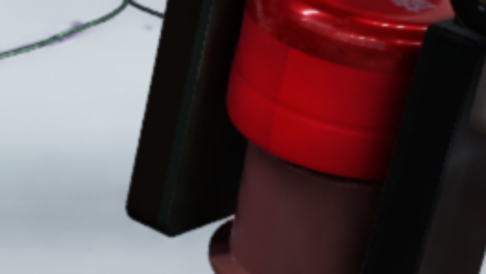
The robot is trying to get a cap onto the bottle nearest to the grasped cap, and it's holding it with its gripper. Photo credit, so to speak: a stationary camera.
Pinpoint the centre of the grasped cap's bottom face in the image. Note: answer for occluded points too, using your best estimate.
[336, 128]
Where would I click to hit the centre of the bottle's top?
[344, 143]
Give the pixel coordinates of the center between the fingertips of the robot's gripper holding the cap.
[299, 256]
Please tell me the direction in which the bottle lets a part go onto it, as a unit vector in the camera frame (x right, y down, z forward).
[-0.24, 0.83, 0.51]
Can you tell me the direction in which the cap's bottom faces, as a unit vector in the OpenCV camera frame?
[-0.24, 0.83, 0.51]
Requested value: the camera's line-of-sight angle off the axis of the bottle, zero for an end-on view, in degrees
66
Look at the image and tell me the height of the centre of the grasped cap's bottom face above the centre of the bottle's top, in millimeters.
2.2
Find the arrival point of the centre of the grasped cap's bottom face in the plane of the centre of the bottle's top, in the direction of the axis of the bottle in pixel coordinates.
[333, 144]
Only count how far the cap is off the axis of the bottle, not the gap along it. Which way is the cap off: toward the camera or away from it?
Toward the camera, 1.2 mm.
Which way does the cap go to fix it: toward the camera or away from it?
Away from the camera, 1.2 mm.
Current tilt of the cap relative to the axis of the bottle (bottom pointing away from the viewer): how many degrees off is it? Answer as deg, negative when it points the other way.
0
